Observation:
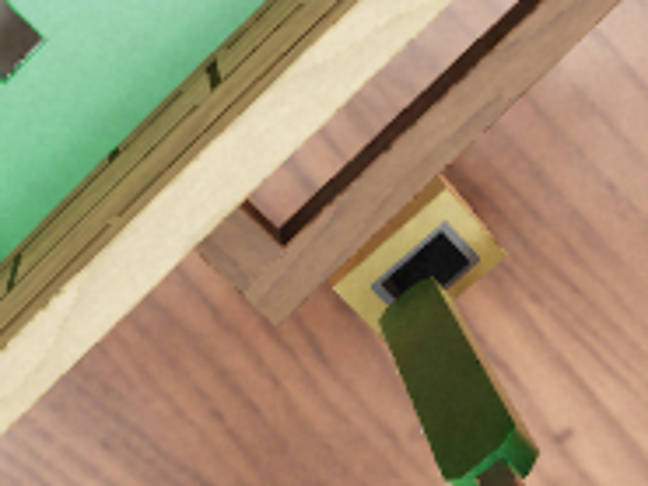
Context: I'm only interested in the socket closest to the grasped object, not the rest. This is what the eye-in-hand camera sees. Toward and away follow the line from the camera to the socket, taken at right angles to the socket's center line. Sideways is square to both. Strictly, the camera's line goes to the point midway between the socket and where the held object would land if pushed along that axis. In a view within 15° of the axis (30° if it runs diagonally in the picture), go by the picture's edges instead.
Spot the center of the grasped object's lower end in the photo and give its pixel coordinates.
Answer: (413, 305)

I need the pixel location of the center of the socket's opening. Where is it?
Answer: (425, 273)

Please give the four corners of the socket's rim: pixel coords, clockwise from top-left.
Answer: (380, 283), (441, 230), (470, 262), (409, 315)

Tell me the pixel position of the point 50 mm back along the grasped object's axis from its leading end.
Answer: (476, 435)

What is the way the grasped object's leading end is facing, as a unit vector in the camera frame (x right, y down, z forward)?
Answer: [-0.16, -0.24, 0.96]

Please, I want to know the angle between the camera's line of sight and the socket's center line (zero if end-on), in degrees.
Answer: 23°

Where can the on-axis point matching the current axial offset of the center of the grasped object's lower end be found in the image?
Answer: (432, 284)

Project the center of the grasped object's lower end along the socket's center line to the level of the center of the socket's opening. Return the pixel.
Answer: (406, 294)

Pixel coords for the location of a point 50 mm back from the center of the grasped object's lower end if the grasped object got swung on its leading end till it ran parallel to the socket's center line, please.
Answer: (482, 435)

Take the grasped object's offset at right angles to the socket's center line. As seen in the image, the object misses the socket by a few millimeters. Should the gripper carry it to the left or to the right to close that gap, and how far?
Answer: To the right, 4.7 mm

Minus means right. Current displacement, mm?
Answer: 4.7 mm

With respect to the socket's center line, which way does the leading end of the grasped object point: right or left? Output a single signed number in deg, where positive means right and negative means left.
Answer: 1

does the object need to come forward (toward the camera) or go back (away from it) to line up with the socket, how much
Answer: forward, 1.7 mm

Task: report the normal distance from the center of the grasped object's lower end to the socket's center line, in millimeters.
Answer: 5.0 mm
